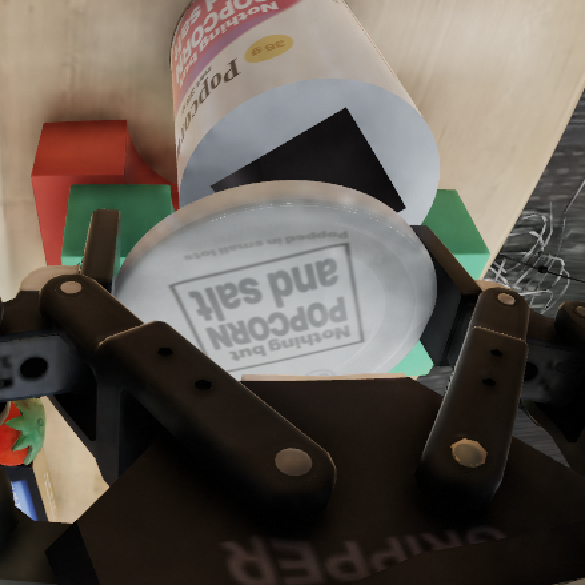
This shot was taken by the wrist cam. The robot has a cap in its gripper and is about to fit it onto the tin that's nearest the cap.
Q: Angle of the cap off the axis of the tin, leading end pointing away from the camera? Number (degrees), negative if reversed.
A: +1
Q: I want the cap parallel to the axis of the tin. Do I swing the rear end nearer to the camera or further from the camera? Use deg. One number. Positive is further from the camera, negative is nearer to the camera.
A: +1
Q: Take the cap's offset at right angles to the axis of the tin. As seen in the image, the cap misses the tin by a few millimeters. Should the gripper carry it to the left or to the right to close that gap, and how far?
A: To the right, 17.3 mm
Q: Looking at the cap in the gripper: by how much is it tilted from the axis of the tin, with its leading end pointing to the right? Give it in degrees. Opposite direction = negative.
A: +1
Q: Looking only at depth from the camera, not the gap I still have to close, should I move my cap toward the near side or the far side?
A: Toward the near side.
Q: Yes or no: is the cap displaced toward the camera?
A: No
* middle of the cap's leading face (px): (272, 307)
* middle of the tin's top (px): (314, 197)
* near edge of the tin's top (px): (287, 82)
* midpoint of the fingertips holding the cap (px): (259, 232)
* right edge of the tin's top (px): (441, 163)
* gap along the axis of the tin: 0.0310 m
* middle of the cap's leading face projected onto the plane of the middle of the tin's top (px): (256, 222)
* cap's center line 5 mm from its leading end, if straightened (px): (275, 323)
